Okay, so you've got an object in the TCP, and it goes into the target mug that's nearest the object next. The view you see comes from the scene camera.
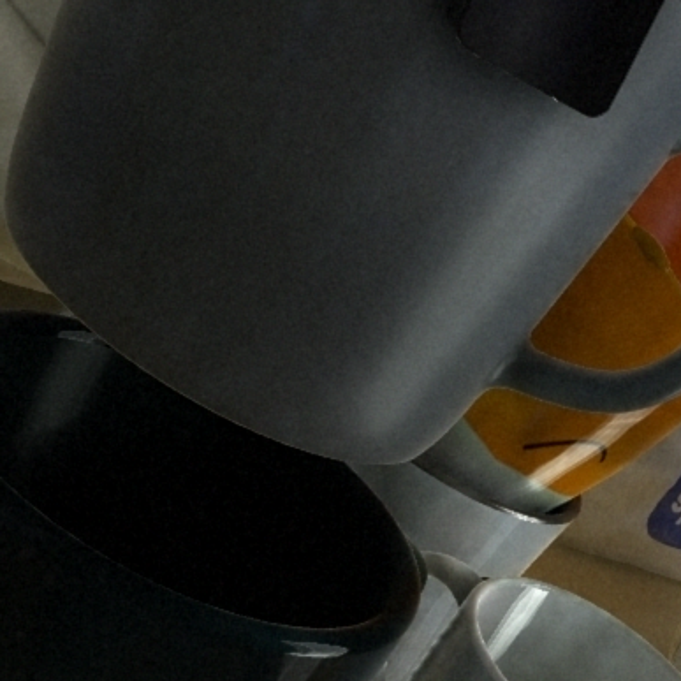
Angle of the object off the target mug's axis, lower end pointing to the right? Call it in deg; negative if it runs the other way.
-0.2

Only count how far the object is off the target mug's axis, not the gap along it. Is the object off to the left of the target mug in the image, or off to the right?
It's off to the left.

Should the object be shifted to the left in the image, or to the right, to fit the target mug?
It should be shifted to the right.

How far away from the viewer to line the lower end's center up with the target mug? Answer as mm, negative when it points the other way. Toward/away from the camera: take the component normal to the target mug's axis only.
4

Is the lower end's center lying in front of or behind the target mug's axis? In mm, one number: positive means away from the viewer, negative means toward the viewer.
-4
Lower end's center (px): (236, 323)
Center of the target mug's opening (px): (200, 468)
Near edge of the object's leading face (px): (188, 401)
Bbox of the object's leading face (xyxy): [0, 180, 428, 467]
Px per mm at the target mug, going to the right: 5.9
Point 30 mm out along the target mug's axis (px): (277, 335)
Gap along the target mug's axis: 30 mm
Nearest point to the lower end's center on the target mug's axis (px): (276, 337)
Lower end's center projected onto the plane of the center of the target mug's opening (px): (161, 458)
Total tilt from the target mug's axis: 0.8°
